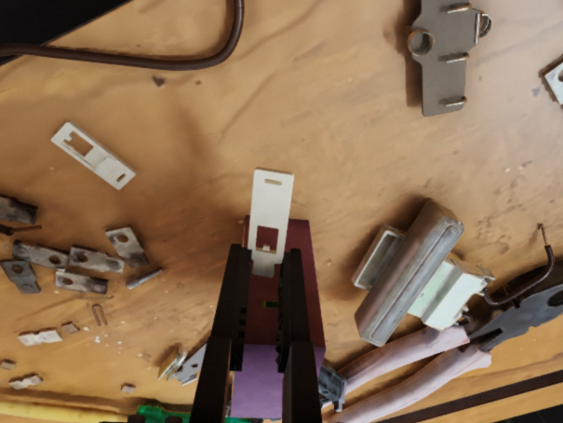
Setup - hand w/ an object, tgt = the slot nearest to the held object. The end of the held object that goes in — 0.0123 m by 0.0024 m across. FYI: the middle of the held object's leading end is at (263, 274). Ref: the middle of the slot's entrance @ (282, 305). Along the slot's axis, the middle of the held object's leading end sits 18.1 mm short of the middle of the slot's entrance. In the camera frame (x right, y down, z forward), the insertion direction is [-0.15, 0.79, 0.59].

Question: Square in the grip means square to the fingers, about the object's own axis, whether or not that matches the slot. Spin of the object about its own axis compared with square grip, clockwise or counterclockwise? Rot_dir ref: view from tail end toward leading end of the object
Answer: clockwise

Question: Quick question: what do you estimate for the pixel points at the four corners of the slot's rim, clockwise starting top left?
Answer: (265, 301), (298, 302), (299, 308), (265, 307)

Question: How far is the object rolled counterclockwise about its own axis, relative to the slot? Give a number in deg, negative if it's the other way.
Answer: -11

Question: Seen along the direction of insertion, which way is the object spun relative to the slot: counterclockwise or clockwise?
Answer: It's spun clockwise.

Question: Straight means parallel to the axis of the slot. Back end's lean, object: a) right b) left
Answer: b

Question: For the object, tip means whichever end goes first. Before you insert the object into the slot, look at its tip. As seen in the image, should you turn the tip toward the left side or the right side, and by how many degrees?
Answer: The left side, 2 degrees

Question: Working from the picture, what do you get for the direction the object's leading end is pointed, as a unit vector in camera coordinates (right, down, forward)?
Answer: [-0.13, 0.87, 0.47]

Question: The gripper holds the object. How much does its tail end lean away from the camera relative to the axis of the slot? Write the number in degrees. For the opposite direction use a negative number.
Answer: 8

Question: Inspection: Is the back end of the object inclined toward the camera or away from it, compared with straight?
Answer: The back end is inclined 8° away from the camera.

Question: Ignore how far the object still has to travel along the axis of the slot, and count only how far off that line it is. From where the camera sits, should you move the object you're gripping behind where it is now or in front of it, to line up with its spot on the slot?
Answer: Behind

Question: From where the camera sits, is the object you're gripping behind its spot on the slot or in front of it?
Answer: In front

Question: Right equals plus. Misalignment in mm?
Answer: -8.8 mm

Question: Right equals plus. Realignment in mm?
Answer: 8.8 mm

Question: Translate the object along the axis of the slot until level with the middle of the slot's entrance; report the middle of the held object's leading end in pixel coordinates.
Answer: (258, 308)

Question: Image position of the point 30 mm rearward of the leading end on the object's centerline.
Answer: (271, 197)
